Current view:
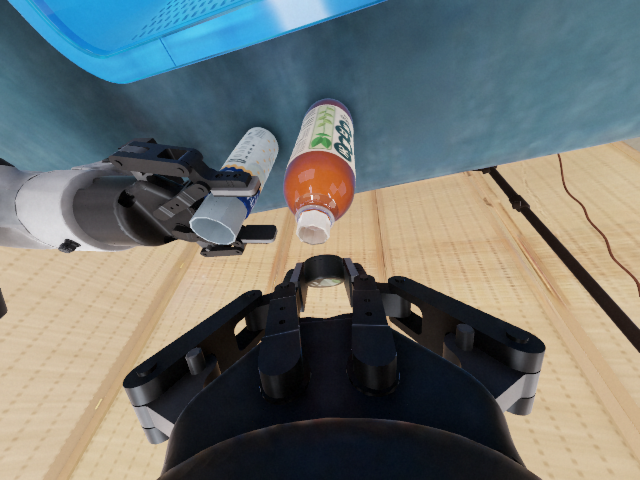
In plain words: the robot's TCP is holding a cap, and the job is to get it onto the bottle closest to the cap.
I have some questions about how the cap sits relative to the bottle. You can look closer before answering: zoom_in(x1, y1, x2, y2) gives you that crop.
zoom_in(270, 210, 370, 310)
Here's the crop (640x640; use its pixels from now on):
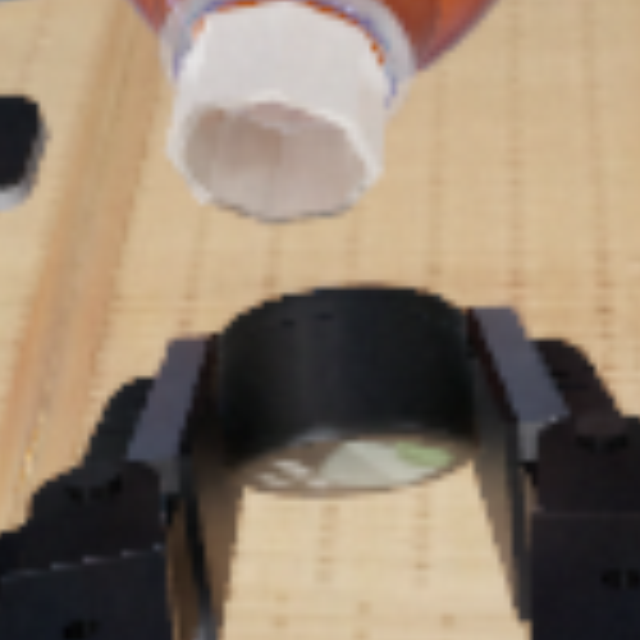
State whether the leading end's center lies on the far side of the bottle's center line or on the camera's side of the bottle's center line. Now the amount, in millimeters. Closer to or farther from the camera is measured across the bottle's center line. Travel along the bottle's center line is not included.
far side, 17.7 mm
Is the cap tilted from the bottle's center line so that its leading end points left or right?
left
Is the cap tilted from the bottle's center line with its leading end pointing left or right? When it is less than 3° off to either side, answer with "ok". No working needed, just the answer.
left
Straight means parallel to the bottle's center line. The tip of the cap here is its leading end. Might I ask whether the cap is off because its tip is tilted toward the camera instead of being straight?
Yes
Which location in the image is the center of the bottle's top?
(273, 163)
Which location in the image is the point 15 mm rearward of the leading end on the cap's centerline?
(352, 452)
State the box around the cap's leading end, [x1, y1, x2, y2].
[215, 282, 464, 374]
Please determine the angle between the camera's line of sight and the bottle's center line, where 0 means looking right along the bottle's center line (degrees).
52.2°
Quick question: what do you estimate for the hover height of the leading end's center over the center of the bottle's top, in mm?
11.2 mm
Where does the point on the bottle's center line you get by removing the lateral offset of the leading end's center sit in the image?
(262, 242)
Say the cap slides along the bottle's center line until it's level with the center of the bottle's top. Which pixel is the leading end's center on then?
(347, 256)
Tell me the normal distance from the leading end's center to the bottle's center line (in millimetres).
20.4 mm
